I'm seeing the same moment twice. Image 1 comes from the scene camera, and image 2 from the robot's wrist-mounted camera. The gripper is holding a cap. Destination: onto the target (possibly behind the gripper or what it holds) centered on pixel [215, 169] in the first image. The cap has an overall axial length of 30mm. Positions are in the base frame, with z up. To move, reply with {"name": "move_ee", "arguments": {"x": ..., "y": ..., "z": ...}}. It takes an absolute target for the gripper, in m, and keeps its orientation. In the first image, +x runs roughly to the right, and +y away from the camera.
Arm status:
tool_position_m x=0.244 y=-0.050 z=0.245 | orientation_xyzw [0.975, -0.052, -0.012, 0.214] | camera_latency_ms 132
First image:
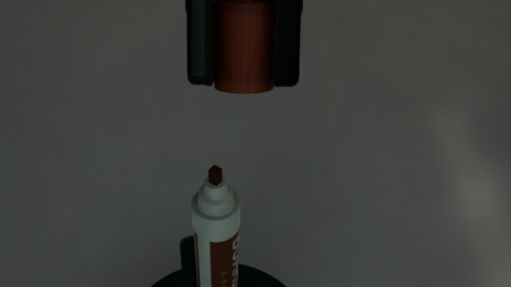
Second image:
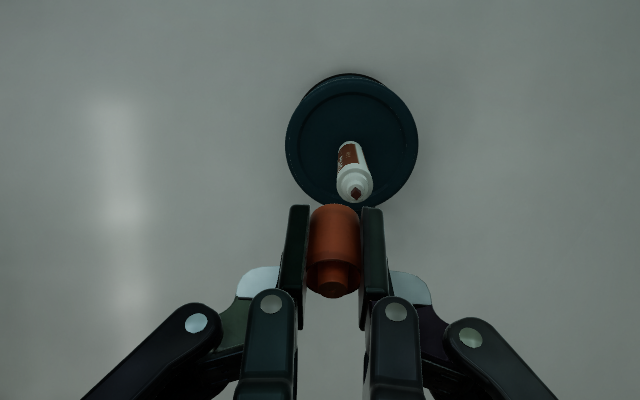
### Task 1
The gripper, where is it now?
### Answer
x=0.244 y=-0.050 z=0.245
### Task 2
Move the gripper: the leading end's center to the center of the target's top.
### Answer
{"name": "move_ee", "arguments": {"x": 0.235, "y": -0.049, "z": 0.210}}
